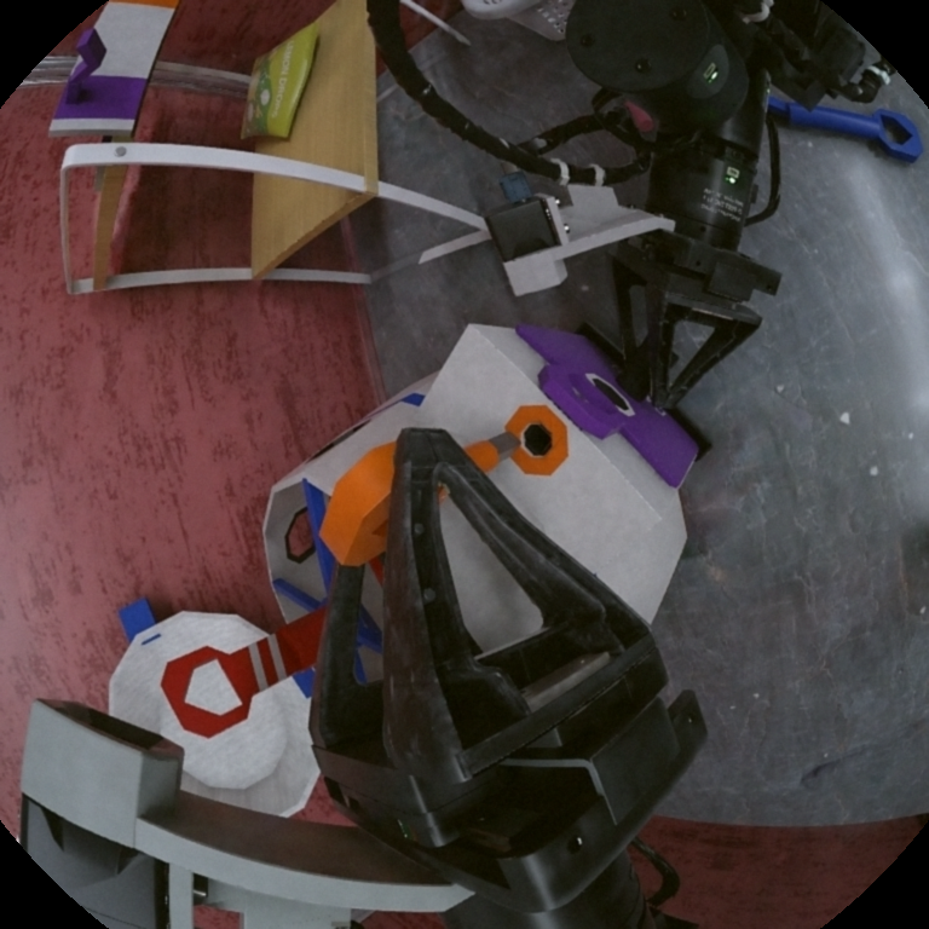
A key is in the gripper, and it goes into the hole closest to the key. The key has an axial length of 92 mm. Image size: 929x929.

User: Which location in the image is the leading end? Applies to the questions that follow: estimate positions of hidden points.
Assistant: (513, 441)
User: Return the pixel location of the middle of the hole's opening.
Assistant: (535, 440)
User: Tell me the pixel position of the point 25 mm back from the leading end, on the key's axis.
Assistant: (480, 457)
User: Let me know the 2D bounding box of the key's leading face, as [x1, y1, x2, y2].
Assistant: [504, 430, 523, 452]
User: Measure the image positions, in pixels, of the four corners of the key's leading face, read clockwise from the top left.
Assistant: (512, 430), (523, 441), (515, 452), (504, 441)
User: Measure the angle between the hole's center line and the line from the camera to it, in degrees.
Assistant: 30
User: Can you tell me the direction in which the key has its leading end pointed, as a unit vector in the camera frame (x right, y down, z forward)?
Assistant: [0.60, -0.29, 0.75]
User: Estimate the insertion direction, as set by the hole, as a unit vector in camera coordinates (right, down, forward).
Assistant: [0.62, -0.21, 0.76]
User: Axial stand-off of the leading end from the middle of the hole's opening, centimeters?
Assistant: 1.30 cm
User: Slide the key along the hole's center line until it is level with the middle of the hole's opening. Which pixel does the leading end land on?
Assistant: (528, 437)
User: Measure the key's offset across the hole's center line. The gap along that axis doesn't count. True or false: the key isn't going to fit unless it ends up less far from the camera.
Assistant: True
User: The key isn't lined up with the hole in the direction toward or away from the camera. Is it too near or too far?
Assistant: Too far
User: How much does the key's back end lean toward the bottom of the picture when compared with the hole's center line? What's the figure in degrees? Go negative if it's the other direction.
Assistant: 5
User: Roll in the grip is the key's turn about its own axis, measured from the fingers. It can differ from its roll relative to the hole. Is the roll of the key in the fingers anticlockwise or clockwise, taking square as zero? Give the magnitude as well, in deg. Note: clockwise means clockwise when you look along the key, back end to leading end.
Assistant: 11° anticlockwise
